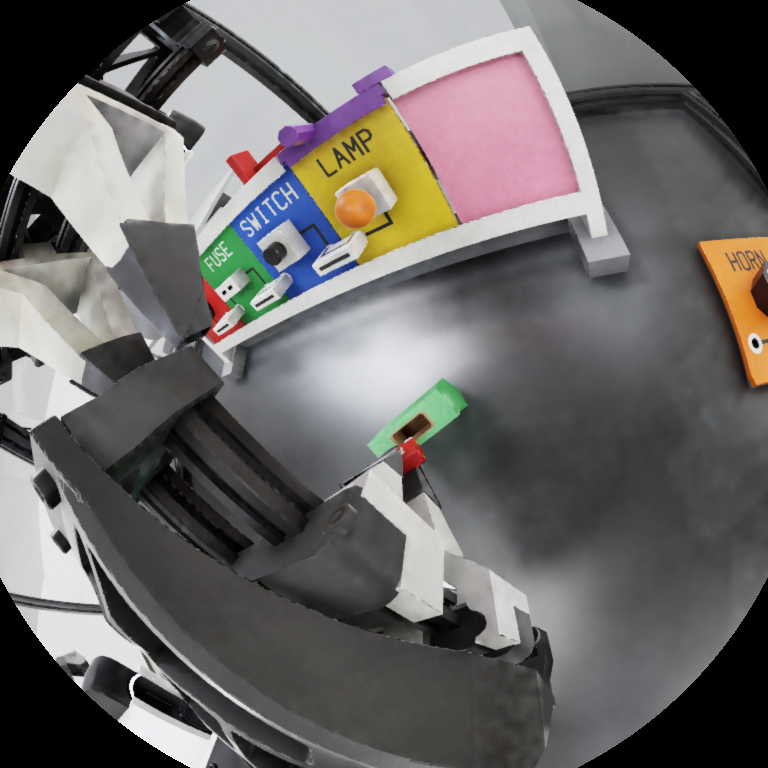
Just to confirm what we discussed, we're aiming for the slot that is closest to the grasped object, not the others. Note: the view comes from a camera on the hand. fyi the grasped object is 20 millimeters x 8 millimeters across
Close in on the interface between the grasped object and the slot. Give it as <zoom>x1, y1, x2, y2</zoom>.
<zoom>350, 380, 460, 490</zoom>
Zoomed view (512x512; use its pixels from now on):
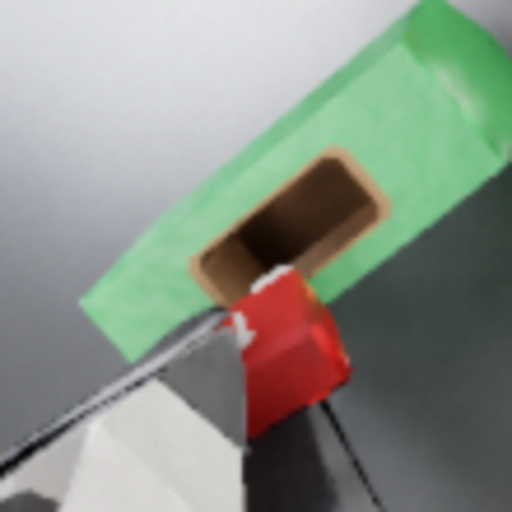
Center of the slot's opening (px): (287, 238)
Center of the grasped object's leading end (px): (225, 302)
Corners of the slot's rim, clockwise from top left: (193, 262), (331, 150), (386, 213), (245, 321)
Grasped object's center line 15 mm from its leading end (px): (238, 364)
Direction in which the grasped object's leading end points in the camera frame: [-0.04, -0.22, 0.97]
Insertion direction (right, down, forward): [0.29, -0.17, 0.94]
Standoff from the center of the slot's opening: 5.3 mm
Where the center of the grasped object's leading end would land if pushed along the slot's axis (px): (236, 285)
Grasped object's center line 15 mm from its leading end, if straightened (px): (189, 356)
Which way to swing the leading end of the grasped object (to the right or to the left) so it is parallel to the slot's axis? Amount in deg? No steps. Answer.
Right, 19 deg
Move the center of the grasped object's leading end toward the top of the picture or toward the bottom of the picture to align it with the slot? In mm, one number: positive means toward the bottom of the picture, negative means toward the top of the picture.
-6.2
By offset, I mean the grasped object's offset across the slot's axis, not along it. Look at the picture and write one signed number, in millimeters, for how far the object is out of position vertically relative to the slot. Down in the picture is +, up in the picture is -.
+6.2 mm
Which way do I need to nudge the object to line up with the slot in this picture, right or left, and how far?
Right, 5.7 mm
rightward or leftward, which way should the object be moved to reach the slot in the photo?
rightward
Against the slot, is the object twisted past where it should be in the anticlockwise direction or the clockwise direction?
clockwise
